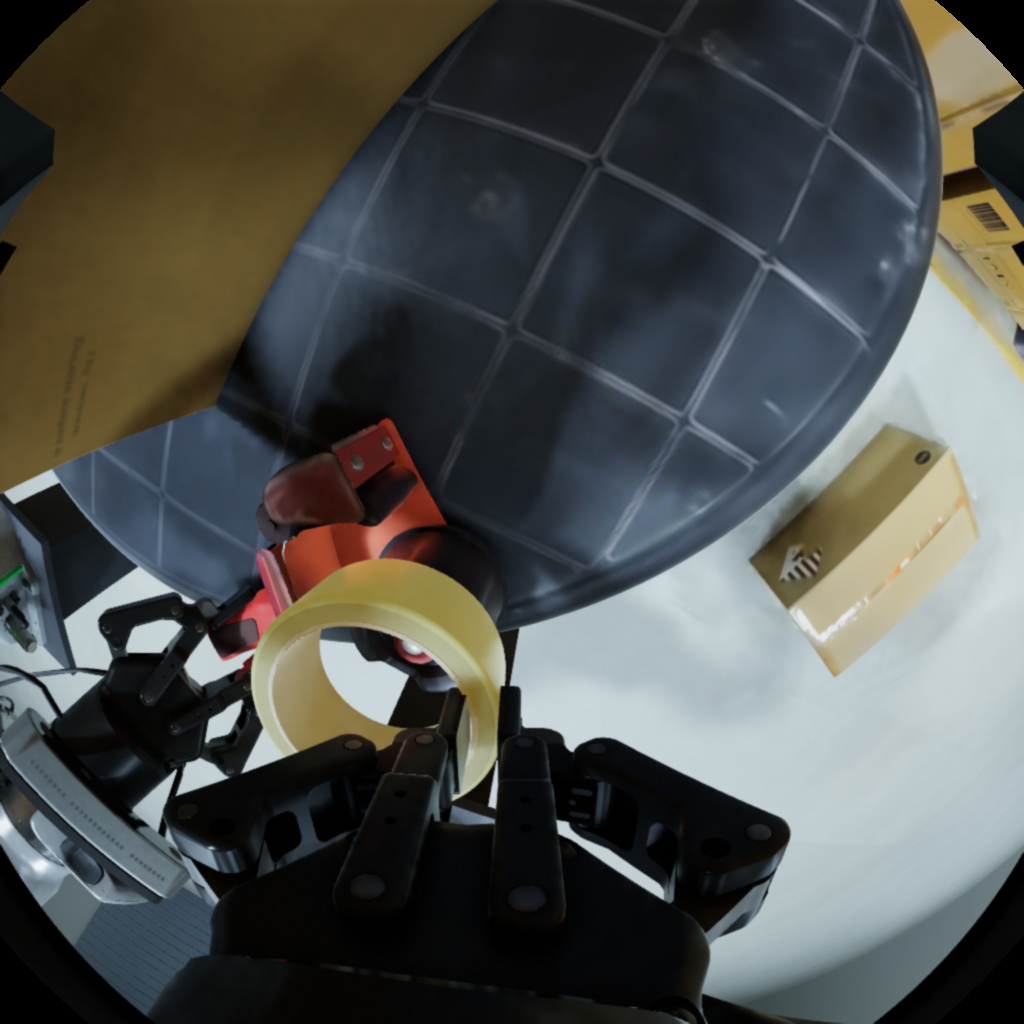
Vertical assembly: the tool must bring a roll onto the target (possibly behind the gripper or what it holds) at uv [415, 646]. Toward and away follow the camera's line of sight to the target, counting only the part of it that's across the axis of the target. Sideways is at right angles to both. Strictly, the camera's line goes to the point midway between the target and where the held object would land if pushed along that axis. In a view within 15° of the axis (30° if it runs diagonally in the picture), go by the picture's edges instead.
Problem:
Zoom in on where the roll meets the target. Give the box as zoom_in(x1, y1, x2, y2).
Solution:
zoom_in(240, 460, 570, 790)
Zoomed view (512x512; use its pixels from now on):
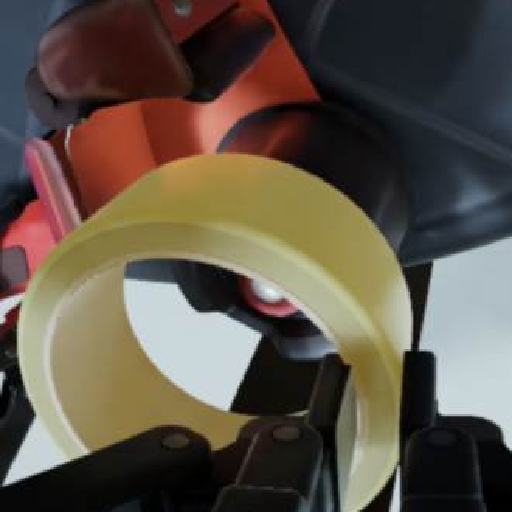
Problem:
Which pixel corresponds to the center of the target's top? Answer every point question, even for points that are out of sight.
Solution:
x=271, y=289
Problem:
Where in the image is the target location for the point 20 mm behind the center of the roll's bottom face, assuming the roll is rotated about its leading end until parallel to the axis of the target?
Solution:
x=221, y=356
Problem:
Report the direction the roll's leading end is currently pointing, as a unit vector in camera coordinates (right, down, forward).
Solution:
[0.01, -0.16, 0.99]
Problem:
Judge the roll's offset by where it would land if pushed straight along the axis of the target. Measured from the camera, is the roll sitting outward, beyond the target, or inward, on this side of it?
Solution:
Inward
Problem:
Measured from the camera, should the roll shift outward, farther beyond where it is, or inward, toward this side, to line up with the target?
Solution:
Outward
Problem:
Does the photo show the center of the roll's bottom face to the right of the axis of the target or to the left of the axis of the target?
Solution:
Left
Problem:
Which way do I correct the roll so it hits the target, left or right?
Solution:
right
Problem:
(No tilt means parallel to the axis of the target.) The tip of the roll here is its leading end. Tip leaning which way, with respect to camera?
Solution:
Away from the camera.
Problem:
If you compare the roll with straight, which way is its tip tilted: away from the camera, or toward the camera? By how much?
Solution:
Away from the camera, 13.3 degrees
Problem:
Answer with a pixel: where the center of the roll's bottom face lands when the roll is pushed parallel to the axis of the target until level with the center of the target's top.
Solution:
x=261, y=277
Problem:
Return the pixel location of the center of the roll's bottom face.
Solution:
x=244, y=311
